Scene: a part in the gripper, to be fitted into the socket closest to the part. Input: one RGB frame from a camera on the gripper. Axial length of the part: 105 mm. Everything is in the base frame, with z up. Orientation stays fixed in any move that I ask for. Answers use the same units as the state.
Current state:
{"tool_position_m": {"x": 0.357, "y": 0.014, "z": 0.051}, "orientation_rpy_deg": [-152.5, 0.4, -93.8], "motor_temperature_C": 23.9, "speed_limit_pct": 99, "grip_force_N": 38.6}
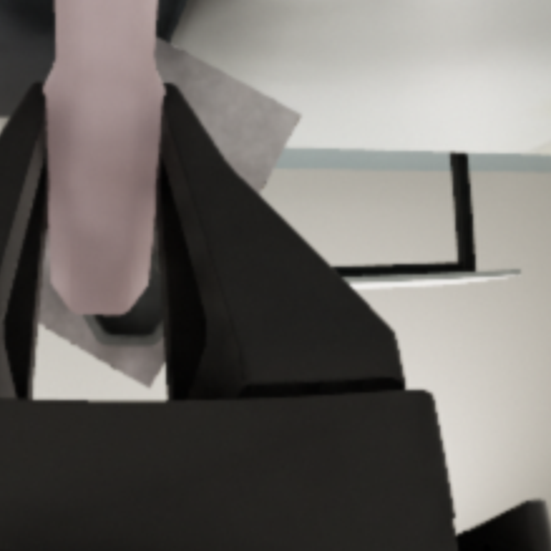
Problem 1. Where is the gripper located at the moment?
{"x": 0.357, "y": 0.014, "z": 0.051}
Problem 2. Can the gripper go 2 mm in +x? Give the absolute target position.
{"x": 0.359, "y": 0.014, "z": 0.051}
